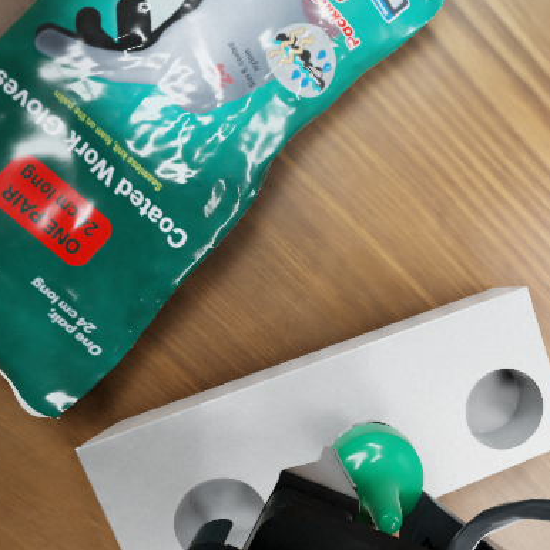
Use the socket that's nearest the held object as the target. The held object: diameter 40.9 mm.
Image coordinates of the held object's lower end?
[371, 469]
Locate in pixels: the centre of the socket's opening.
[369, 463]
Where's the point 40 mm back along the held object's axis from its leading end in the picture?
[386, 513]
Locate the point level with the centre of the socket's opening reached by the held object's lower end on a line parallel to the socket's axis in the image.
[366, 451]
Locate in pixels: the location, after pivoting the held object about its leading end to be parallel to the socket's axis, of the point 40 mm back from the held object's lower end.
[385, 516]
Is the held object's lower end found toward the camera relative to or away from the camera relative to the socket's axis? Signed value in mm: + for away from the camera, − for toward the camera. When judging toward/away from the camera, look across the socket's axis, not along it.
-6.1
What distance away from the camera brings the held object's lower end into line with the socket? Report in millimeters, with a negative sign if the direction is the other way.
6.1
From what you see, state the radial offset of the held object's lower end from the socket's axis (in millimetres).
6.1 mm
